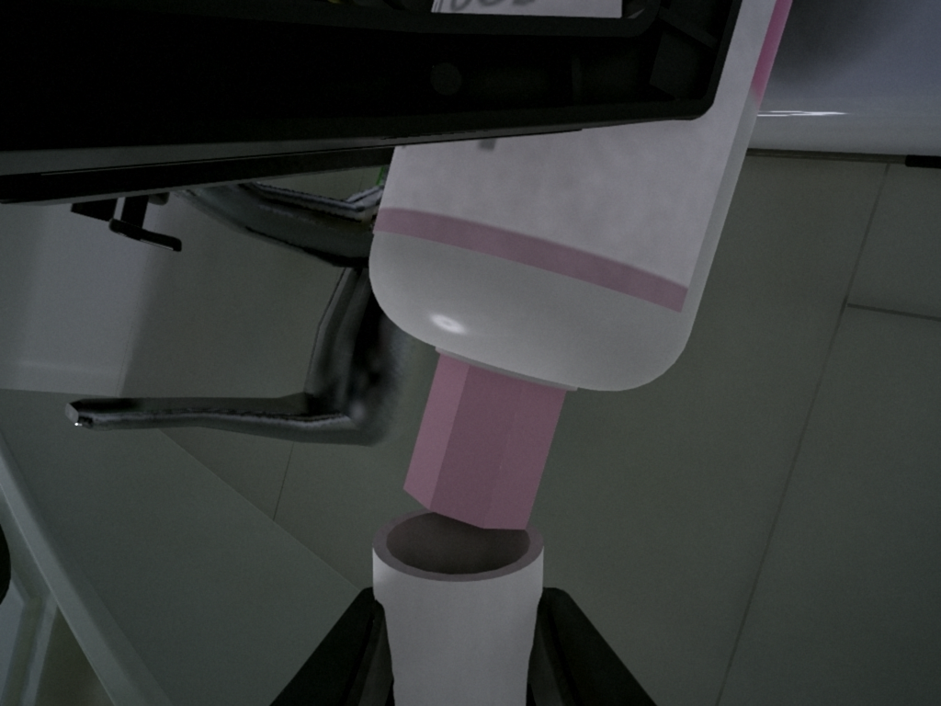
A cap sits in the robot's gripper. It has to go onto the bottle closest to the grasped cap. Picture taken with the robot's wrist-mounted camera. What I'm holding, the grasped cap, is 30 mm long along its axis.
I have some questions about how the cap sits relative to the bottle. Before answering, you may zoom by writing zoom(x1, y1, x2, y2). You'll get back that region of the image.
zoom(270, 306, 670, 706)
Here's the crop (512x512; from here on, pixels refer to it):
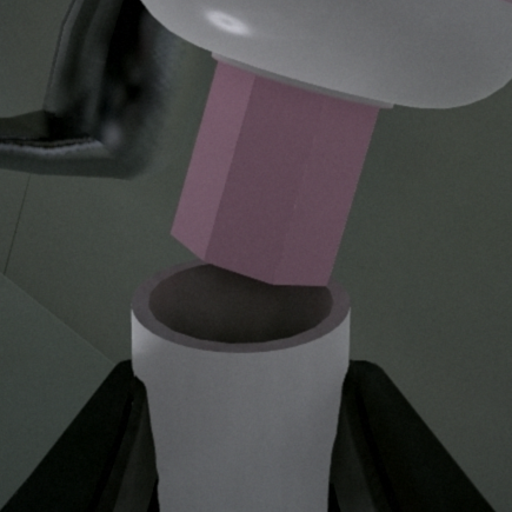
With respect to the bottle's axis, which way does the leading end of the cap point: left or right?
Left
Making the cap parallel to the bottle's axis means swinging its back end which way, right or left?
Left
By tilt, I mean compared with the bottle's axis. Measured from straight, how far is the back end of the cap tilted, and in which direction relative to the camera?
7°, away from the camera
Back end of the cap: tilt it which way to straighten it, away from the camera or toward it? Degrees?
Toward the camera, 7°
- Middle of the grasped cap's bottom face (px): x=241, y=297
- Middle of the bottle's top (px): x=253, y=251
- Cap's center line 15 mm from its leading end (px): x=240, y=424
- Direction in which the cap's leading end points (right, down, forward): [0.01, -0.99, -0.17]
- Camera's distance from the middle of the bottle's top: 9.4 cm
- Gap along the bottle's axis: 5.2 mm
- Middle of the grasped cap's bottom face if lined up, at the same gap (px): x=240, y=297
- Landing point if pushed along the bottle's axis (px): x=253, y=252
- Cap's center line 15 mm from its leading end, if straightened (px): x=204, y=426
